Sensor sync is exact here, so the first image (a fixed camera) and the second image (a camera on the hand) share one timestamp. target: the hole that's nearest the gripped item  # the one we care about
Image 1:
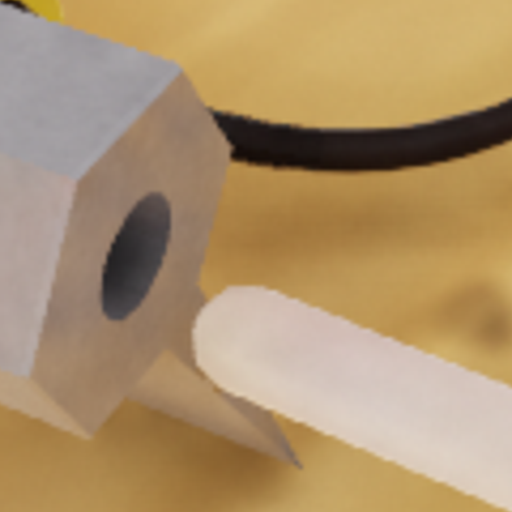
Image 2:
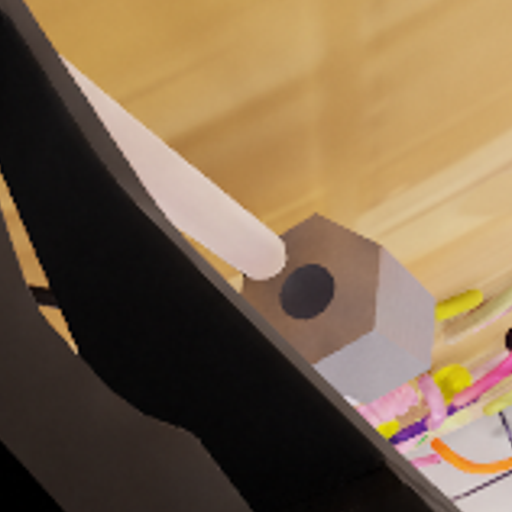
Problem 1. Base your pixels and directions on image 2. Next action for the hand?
Swing the gripped item's rear end 2.6° down in the image, pivoting on its leading end. Shift the gripped item 3.6 mm right and 5.7 mm down in the image. Then guide it straight in.
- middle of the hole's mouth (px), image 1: (136, 257)
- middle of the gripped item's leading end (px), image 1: (202, 320)
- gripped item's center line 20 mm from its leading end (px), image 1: (456, 428)
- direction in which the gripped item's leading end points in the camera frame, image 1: [-0.86, -0.36, 0.35]
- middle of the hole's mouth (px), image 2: (307, 291)
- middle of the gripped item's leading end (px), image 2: (271, 262)
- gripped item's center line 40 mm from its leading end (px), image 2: (146, 164)
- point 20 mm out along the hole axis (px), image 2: (258, 258)
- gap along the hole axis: 3.9 mm
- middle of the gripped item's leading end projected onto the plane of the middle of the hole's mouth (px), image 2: (279, 268)
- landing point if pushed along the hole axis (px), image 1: (156, 302)
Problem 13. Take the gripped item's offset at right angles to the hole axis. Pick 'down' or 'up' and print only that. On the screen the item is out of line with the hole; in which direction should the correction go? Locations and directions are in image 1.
up
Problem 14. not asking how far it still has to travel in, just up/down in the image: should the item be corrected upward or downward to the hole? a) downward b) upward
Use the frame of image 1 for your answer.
b
